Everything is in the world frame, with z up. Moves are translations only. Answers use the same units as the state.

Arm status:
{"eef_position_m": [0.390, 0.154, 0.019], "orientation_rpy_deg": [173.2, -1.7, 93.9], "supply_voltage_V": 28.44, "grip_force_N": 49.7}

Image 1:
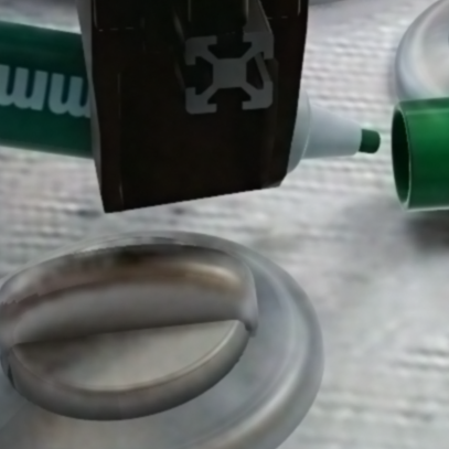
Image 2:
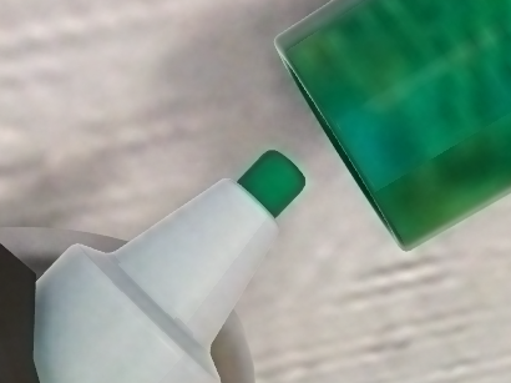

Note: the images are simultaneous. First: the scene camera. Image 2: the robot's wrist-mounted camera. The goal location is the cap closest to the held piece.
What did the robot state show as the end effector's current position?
[0.390, 0.154, 0.019]
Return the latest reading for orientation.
[173.2, -1.7, 93.9]
